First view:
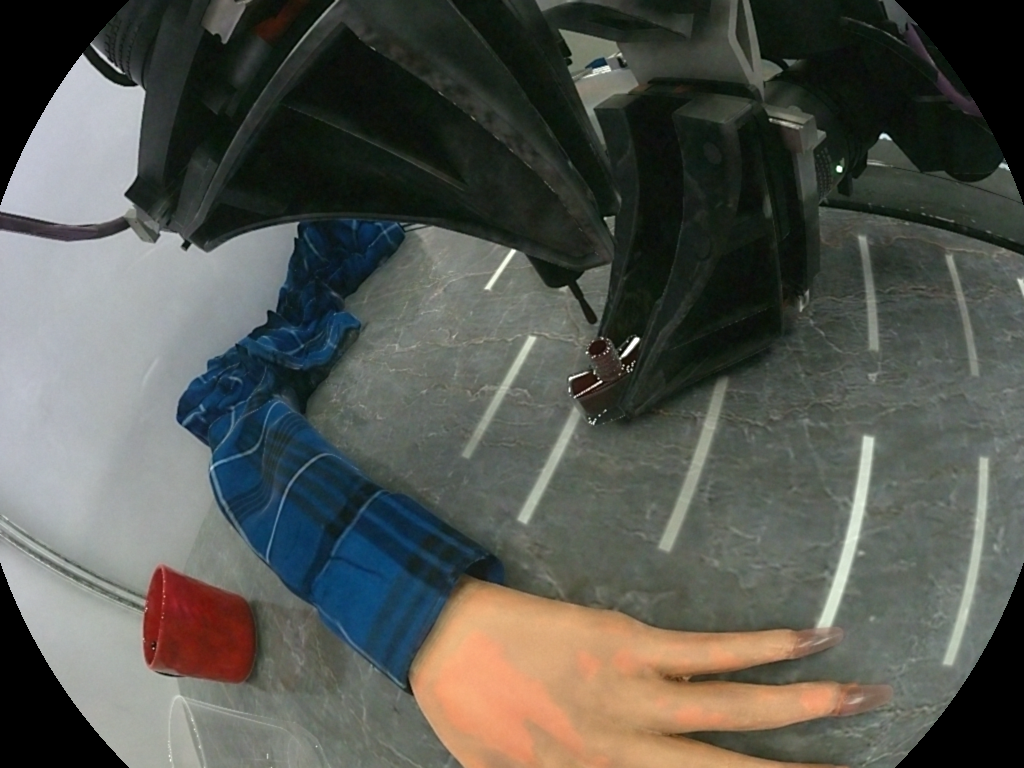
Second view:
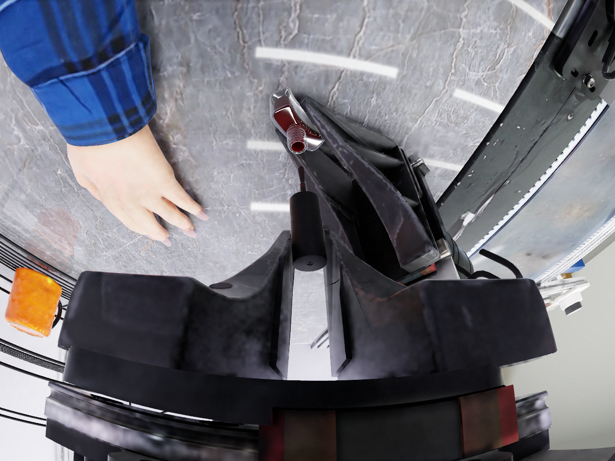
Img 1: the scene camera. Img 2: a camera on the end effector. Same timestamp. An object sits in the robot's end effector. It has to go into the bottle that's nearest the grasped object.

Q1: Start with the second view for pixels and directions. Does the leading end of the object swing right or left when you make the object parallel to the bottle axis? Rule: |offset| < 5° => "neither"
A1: neither
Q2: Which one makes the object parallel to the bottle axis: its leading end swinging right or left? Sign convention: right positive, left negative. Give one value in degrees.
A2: -1
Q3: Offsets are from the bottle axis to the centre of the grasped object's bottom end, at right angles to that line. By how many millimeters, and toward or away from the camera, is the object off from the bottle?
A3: 3 mm away from the camera.
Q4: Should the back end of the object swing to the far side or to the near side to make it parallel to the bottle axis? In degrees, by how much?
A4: 1° to the far side
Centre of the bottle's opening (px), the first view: (597, 347)
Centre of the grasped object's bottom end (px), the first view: (593, 321)
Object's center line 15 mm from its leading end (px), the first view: (577, 293)
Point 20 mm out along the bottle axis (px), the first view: (578, 313)
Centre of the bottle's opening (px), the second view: (297, 146)
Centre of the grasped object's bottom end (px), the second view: (300, 167)
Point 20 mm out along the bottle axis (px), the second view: (300, 170)
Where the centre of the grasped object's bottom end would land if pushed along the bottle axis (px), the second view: (299, 151)
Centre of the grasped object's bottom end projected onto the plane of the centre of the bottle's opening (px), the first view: (606, 345)
